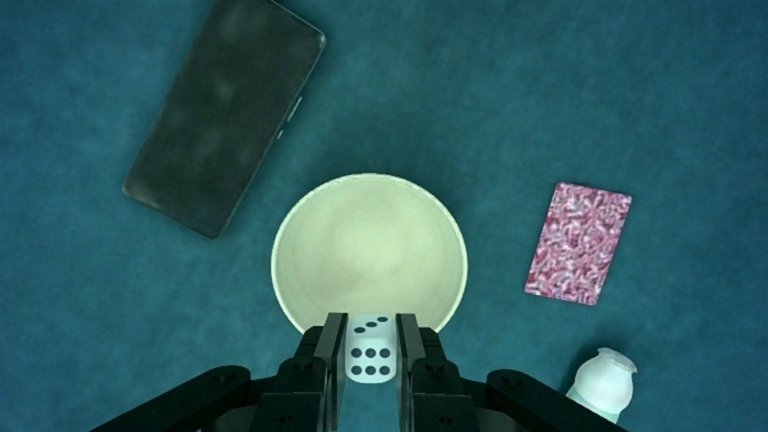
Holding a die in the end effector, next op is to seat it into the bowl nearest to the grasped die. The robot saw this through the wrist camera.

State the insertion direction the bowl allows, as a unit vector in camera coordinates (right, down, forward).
[-0.02, -0.24, 0.97]
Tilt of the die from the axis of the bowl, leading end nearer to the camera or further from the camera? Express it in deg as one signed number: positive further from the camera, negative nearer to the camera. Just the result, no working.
-1
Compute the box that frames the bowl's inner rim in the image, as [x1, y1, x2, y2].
[275, 178, 463, 355]
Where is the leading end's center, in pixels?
(371, 333)
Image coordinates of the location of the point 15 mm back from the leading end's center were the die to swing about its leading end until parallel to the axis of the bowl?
(370, 356)
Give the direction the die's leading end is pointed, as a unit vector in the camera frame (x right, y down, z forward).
[-0.03, -0.26, 0.97]
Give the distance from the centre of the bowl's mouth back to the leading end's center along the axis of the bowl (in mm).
95.3 mm
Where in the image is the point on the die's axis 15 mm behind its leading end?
(371, 357)
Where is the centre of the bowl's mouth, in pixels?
(369, 271)
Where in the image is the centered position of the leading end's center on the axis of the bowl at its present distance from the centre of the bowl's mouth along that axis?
(366, 362)
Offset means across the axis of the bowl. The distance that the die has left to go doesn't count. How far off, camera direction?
12.0 mm too close to the camera.
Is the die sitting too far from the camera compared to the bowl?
No
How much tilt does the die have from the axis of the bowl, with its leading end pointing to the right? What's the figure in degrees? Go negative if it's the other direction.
-1
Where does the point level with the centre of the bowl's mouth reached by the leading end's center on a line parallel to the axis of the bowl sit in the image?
(372, 251)
